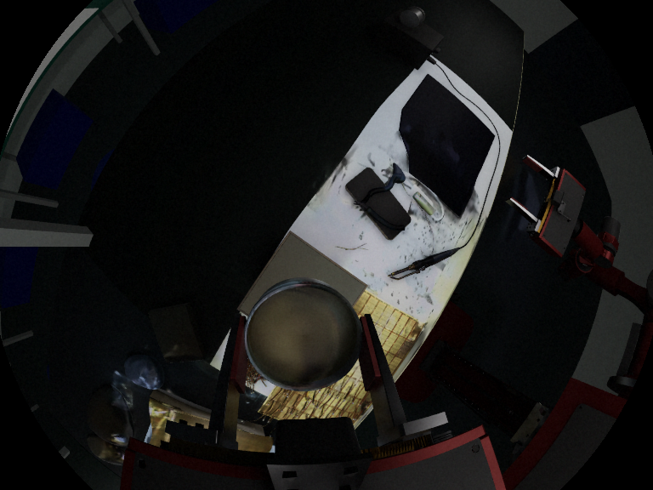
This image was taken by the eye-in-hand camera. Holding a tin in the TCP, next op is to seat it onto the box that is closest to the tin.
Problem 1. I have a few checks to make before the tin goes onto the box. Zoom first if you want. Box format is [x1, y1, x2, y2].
[200, 180, 430, 410]
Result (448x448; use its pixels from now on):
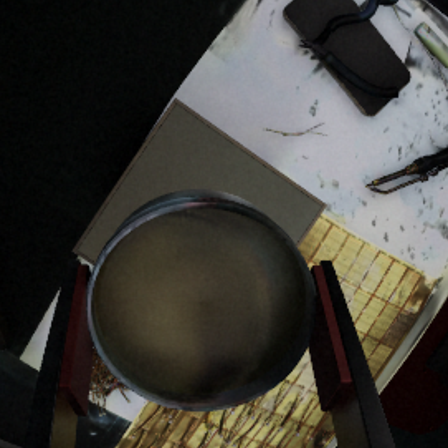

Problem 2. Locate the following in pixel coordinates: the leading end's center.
(198, 285)

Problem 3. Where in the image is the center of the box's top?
(200, 230)

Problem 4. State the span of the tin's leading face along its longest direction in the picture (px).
194

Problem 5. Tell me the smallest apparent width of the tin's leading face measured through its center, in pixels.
180

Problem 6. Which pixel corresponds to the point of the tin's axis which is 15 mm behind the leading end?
(200, 300)

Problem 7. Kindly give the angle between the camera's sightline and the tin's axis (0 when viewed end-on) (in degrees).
19.9

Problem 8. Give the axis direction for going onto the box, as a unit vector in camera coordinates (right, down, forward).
[-0.15, 0.01, 0.99]

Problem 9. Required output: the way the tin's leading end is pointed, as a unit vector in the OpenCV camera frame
[-0.13, 0.00, 0.99]

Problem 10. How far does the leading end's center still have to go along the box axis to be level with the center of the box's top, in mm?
Unclear from nearly end-on: probably 152 to 186 mm. A look from the side would help.

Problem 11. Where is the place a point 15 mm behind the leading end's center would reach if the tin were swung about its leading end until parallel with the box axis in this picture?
(201, 300)

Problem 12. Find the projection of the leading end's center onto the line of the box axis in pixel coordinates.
(222, 326)

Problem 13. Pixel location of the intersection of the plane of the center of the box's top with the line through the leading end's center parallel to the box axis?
(188, 207)

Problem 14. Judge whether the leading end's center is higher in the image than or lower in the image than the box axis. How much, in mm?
16 mm higher

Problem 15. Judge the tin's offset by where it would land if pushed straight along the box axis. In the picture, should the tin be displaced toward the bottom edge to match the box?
Yes

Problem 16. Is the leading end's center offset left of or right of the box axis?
left

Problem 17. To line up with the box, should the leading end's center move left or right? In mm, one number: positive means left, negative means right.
-8

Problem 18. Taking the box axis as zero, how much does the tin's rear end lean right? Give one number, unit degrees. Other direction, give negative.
-0.8

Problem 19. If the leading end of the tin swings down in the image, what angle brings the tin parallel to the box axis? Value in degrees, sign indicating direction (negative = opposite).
0.1
